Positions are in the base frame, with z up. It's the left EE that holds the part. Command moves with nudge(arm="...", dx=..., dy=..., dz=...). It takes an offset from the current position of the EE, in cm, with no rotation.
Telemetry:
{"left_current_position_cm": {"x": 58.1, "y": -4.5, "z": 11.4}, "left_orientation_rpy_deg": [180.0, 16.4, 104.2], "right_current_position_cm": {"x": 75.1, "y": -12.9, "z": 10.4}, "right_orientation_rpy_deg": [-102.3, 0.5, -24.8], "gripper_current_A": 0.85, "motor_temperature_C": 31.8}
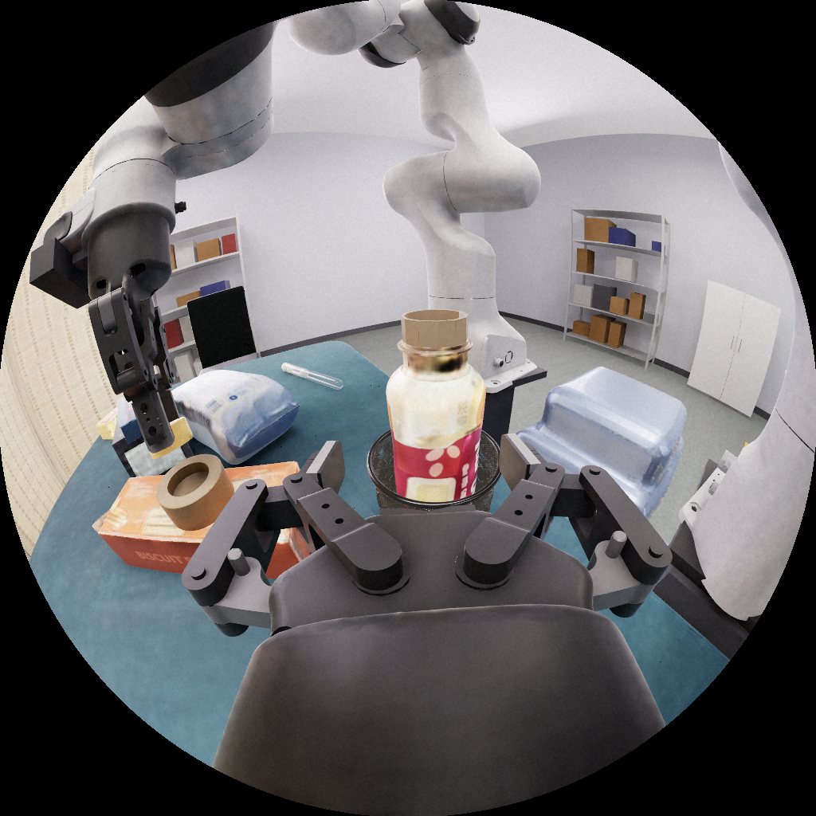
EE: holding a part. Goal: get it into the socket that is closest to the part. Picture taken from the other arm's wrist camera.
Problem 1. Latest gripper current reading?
0.85 A
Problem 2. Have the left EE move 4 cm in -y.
nudge(arm="left", dx=0.0, dy=-4.0, dz=0.0)
